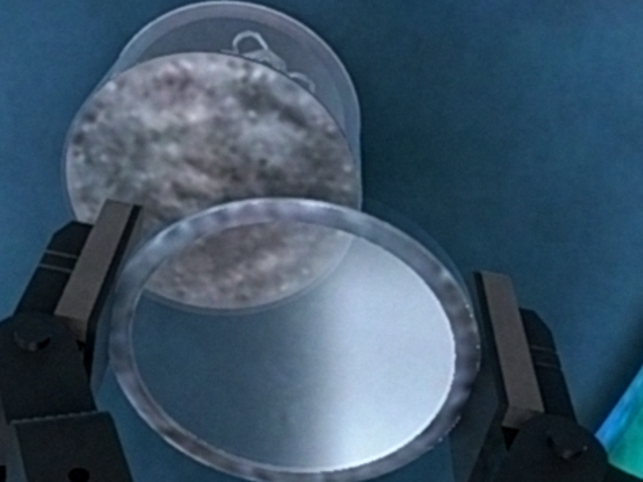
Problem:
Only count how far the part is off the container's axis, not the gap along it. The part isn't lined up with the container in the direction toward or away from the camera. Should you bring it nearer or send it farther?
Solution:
Nearer

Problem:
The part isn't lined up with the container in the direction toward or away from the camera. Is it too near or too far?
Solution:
Too far

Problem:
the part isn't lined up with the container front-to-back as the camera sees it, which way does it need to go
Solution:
forward, toward the camera

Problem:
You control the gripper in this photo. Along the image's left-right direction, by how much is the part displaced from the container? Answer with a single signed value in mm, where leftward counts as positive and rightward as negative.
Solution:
-20.0 mm

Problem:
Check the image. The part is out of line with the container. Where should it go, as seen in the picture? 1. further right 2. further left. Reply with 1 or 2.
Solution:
2

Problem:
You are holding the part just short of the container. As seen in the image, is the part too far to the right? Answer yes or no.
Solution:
Yes
